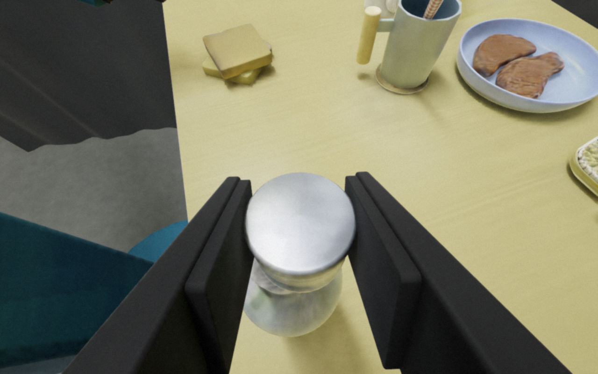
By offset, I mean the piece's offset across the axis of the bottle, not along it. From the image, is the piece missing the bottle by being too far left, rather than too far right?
No

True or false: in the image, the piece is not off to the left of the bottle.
True

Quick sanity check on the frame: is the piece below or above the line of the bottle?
Below

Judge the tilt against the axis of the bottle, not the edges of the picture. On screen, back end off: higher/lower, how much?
Higher, 6°

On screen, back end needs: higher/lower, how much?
Lower, 6°

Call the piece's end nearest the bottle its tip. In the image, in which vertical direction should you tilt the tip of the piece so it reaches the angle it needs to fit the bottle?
Up
